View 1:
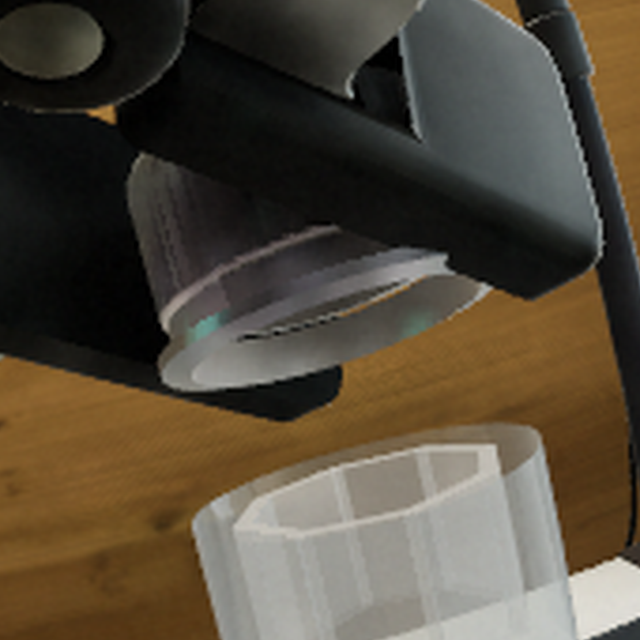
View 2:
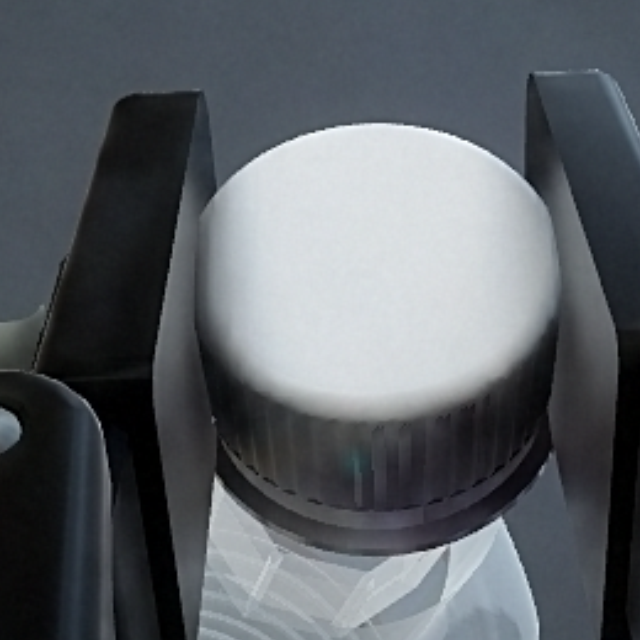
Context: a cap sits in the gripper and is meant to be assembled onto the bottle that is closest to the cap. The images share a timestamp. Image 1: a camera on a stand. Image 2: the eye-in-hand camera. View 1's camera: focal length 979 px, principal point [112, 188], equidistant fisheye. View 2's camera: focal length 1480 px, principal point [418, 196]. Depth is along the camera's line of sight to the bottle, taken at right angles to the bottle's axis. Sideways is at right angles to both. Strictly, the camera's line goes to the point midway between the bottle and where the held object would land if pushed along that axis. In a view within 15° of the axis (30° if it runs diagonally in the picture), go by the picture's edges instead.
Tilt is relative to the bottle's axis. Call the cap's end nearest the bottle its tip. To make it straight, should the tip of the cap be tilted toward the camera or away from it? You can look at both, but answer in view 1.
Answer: The tip should be tilted 16° away from the camera.

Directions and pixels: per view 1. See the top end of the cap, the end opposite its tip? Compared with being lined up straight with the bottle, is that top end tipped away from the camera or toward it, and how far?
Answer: Away from the camera, 16 degrees.

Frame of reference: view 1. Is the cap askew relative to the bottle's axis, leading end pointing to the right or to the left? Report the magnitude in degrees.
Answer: 3 degrees right
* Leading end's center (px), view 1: [338, 336]
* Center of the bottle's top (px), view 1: [368, 486]
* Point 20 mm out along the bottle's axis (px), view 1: [305, 233]
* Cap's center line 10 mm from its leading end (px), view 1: [300, 217]
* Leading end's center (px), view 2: [379, 393]
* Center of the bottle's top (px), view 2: [343, 460]
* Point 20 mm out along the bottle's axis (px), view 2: [400, 348]
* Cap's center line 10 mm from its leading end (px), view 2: [376, 310]
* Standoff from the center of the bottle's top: 12 mm
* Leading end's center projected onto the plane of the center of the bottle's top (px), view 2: [346, 455]
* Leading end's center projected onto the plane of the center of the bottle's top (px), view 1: [374, 484]

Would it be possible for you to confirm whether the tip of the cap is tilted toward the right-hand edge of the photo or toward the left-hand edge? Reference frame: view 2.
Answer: It is tilted toward the right-hand edge.

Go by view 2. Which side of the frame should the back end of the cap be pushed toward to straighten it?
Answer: Right
